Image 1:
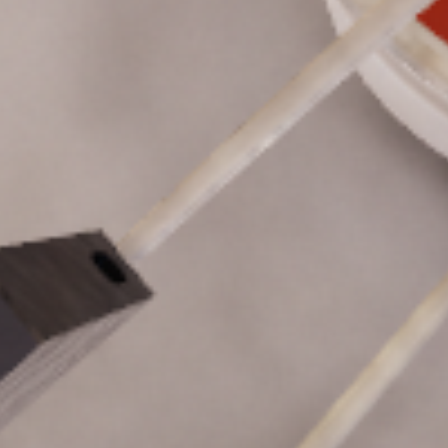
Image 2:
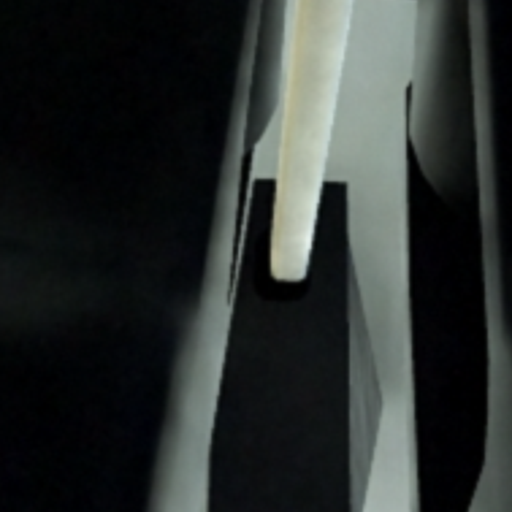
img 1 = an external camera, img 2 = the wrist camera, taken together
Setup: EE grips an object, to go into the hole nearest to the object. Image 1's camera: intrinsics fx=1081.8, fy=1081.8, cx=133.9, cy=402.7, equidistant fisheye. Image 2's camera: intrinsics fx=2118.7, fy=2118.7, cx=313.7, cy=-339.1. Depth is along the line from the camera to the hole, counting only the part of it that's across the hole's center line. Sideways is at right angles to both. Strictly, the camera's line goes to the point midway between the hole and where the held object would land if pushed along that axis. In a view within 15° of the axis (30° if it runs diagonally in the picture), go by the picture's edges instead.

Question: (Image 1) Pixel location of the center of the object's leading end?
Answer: (127, 254)
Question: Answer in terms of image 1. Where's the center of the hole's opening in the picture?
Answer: (108, 267)
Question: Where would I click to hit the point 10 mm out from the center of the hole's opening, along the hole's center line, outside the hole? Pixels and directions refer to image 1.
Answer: (163, 219)
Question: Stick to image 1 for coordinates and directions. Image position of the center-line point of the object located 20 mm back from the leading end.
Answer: (236, 151)
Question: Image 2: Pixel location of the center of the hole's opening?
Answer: (283, 264)
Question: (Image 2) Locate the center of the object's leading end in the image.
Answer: (289, 252)
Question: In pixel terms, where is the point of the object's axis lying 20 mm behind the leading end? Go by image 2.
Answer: (301, 153)
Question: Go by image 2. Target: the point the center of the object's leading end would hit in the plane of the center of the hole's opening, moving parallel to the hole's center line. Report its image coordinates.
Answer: (286, 269)
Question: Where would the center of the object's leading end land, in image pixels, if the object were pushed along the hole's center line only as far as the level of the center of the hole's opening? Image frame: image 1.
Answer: (109, 270)
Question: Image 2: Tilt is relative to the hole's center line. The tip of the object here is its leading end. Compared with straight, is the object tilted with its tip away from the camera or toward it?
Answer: It's tilted with its tip away from the camera.
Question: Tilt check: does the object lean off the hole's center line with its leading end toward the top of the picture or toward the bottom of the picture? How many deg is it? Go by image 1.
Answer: 2° down
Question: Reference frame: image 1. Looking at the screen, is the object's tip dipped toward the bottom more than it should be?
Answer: Yes
